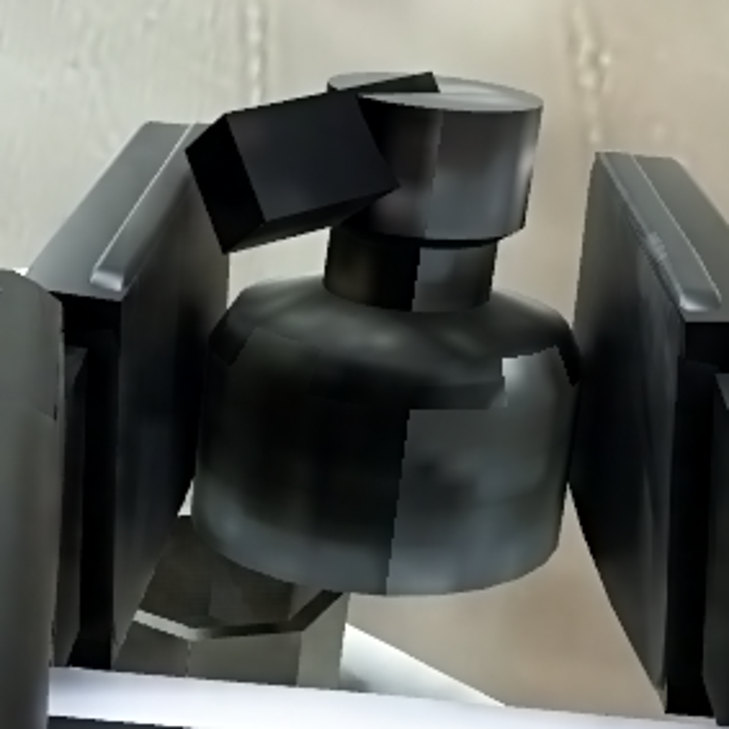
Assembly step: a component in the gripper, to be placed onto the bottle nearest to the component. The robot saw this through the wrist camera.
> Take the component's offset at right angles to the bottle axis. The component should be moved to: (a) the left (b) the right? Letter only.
a
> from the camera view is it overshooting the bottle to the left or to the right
to the right
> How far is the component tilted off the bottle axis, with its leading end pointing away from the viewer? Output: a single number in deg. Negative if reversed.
-5
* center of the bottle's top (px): (207, 567)
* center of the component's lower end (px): (375, 527)
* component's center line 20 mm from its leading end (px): (414, 244)
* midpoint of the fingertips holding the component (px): (399, 308)
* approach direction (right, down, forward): [-0.13, 0.94, 0.31]
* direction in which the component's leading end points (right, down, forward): [-0.13, 0.96, 0.24]
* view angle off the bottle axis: 62°
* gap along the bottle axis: 5 mm
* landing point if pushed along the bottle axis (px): (367, 586)
